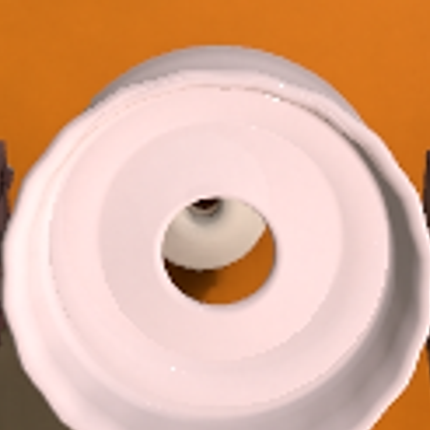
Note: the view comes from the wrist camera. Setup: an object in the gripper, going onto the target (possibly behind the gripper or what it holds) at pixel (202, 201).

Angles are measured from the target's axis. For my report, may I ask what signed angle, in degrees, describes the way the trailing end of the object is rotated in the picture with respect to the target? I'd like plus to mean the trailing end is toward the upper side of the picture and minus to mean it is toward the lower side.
-12.6°

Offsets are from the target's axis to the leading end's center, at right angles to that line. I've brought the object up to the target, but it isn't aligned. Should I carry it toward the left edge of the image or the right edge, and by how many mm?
The left edge, 2.2 mm
